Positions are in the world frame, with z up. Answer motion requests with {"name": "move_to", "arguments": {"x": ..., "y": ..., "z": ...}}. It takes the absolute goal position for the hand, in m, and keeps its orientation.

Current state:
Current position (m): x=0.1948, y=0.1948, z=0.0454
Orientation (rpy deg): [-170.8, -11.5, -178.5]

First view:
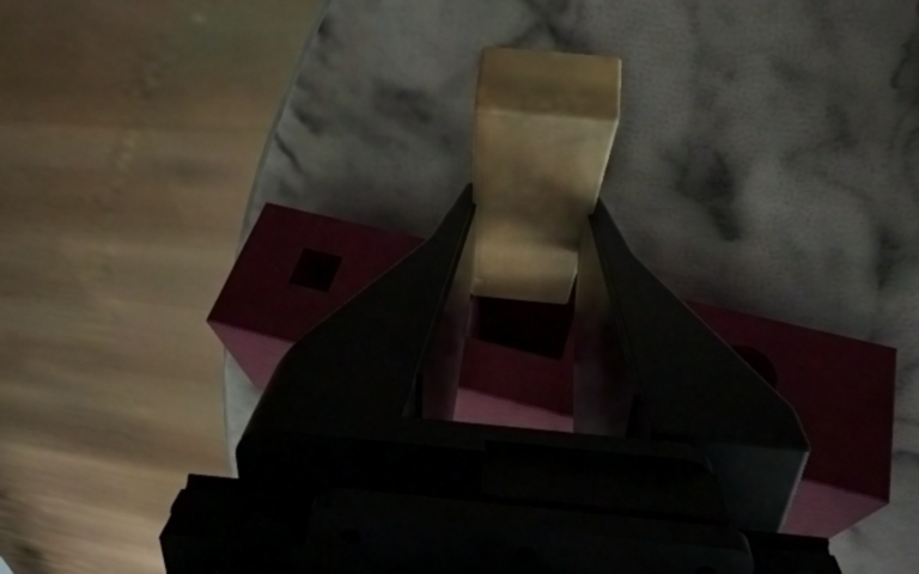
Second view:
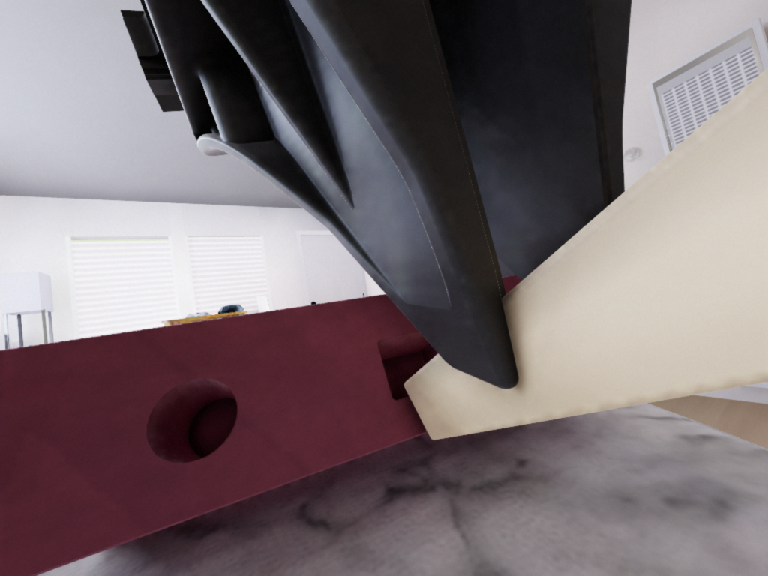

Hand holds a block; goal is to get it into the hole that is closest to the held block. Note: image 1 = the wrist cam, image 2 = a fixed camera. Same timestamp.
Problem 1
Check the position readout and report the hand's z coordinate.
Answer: 0.0454
